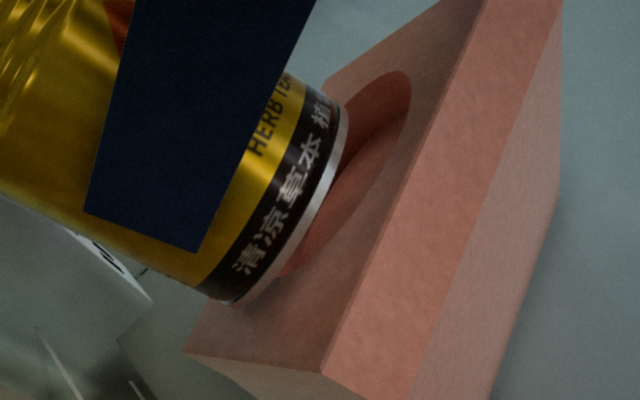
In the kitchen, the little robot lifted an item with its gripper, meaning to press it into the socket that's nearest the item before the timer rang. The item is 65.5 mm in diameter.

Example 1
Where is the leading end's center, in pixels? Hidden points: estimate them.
[284, 204]
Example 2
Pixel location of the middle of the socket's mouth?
[330, 171]
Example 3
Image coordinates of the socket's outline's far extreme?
[302, 157]
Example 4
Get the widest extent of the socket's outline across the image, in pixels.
245 px
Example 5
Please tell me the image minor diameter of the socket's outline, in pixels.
73 px
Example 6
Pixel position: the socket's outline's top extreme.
[397, 70]
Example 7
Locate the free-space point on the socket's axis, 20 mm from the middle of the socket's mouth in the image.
[272, 132]
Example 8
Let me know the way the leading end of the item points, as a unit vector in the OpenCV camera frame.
[0.84, 0.47, 0.28]
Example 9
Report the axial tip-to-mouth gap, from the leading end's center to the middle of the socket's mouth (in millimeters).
5 mm
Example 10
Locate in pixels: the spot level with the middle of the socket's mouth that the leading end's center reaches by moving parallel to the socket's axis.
[298, 213]
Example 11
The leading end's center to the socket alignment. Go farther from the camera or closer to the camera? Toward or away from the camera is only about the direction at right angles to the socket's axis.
Closer
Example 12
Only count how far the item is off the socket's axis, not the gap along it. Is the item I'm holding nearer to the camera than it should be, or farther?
It's farther than it should be.
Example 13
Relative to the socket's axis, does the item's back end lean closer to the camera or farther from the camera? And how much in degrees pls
Farther, 1°
